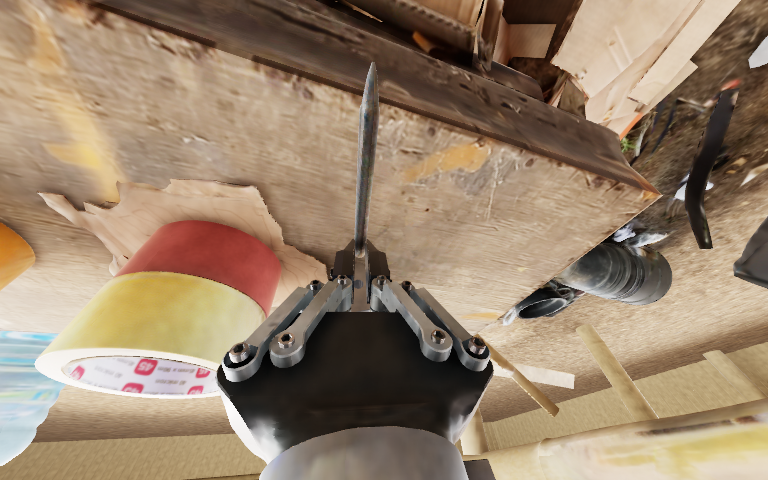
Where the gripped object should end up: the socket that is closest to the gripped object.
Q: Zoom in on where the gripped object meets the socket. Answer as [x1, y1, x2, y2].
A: [300, 220, 400, 320]
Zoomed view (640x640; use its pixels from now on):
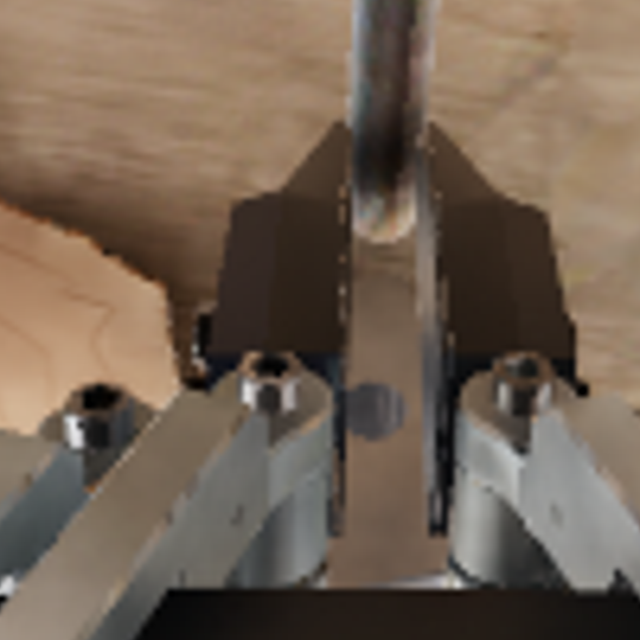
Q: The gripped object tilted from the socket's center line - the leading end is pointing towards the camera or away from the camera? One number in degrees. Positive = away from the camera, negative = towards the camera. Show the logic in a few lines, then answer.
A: If it were straight, the gripped object would be seen about 42° from end-on
It's seen about 34° from end-on
Its rear end leans 42 - 34 = 8° towards the camera, so its leading end points away from the camera
Final answer: 8
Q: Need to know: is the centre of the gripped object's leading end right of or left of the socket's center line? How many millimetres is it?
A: left, 1.0 mm
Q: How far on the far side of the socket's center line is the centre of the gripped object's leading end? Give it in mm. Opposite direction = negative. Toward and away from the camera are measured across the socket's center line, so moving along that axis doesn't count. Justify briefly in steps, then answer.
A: Leading end at (380, 217), socket at (372, 410)
Gap along the axis ≈ 35.3 mm
Pushed straight in, it lands at (367, 378)
Its miss has a component of 31.1 px away from the camera
Scale that way ≈ 5.77 px/mm
Offset = 31.1 / 5.77 = 5.4 mm
Final answer: 5.4
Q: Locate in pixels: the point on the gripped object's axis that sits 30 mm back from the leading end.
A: (391, 69)
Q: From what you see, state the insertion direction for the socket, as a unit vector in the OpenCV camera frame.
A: [-0.13, 0.71, 0.70]
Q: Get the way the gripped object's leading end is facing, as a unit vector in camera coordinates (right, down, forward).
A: [-0.12, 0.61, 0.79]
